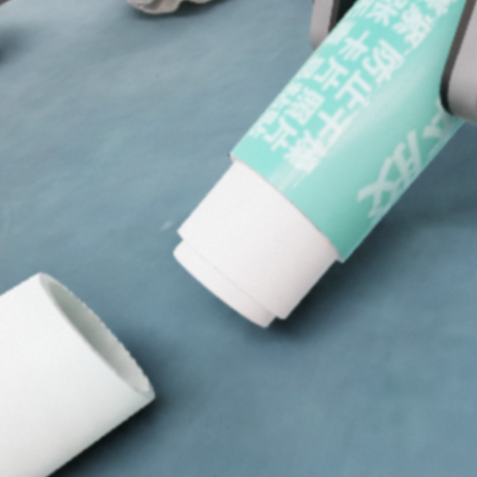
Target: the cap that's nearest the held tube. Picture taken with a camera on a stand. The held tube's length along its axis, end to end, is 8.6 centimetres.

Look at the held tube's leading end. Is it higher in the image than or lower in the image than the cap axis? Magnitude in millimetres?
4 mm lower
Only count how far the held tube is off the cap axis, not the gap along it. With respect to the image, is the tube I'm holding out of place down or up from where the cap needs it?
down
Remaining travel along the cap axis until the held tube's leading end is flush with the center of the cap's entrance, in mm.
19 mm
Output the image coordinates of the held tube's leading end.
(221, 291)
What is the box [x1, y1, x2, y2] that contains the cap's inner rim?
[47, 281, 148, 391]
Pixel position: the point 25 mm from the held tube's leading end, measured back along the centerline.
(320, 174)
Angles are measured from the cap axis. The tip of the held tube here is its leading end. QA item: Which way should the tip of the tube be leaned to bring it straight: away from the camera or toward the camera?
The tip should be leaned 12° toward the camera.
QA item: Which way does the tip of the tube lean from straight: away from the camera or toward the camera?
The tip leans 12° away from the camera.
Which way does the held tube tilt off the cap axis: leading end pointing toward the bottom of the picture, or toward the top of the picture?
down
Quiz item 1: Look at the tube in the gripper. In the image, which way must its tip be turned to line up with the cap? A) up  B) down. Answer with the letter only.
A
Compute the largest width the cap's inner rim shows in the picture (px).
148
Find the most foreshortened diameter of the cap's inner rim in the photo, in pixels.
23
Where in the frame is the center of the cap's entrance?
(102, 338)
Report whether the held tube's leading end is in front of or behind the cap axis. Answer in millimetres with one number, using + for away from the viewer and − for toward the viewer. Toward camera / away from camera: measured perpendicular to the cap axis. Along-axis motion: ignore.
-5
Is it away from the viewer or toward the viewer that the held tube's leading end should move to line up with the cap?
away
